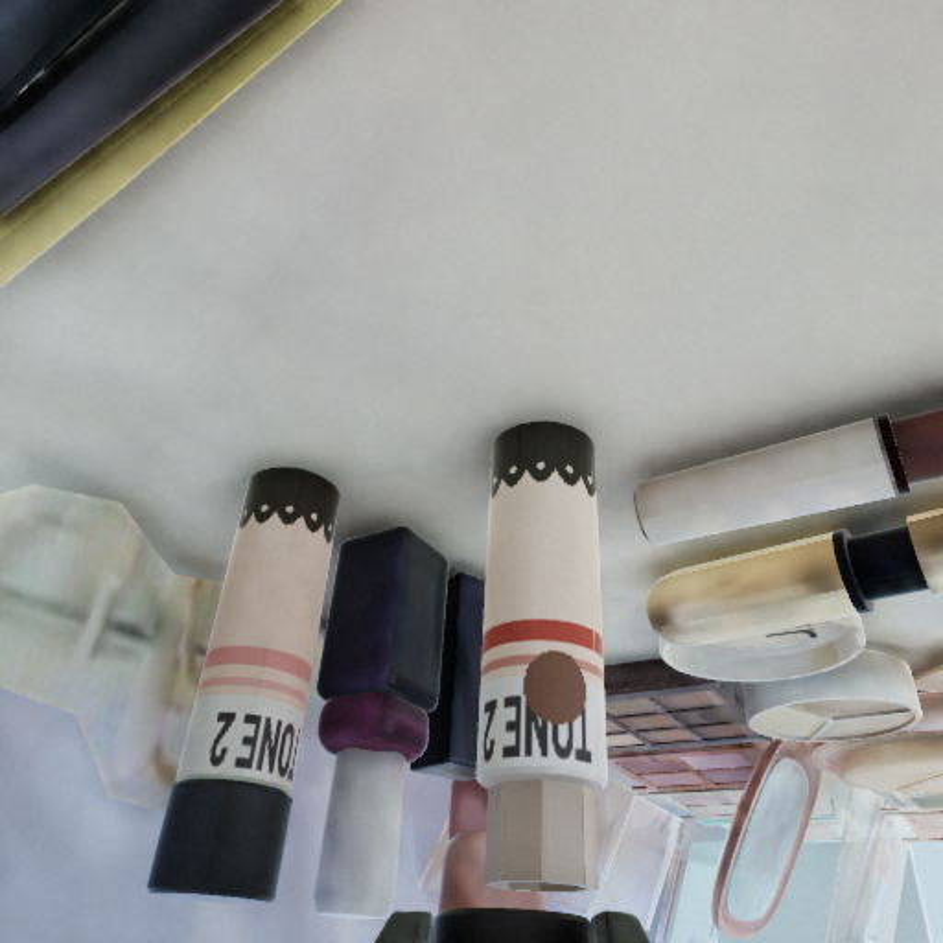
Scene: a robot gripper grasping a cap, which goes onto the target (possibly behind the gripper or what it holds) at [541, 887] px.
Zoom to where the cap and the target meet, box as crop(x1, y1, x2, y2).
crop(300, 613, 630, 943)
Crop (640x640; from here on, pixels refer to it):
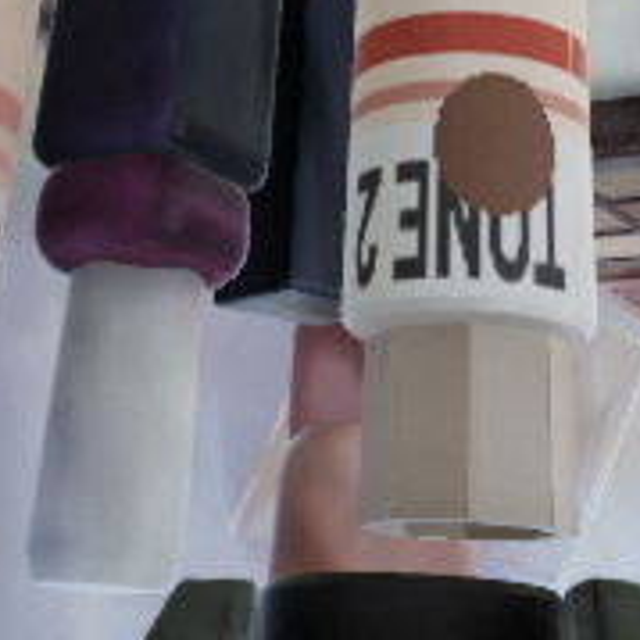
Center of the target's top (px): [468, 532]
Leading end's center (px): [414, 588]
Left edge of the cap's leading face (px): [260, 582]
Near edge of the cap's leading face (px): [411, 571]
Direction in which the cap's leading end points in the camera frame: [0.04, -0.82, 0.57]
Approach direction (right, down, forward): [0.05, -0.84, 0.54]
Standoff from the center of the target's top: 4.0 mm
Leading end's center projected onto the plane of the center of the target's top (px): [415, 518]
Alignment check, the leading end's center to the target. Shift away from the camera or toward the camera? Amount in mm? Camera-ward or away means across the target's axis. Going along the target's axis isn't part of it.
Can't tell exactly from this view: somewhere between 0.0 mm and 11.0 mm away. A closer look or another angle would help.
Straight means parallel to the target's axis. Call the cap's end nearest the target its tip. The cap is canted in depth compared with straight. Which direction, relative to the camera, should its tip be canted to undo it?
Toward the camera
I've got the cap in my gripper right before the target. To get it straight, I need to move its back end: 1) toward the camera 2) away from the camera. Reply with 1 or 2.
2
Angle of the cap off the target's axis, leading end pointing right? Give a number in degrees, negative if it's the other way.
-1
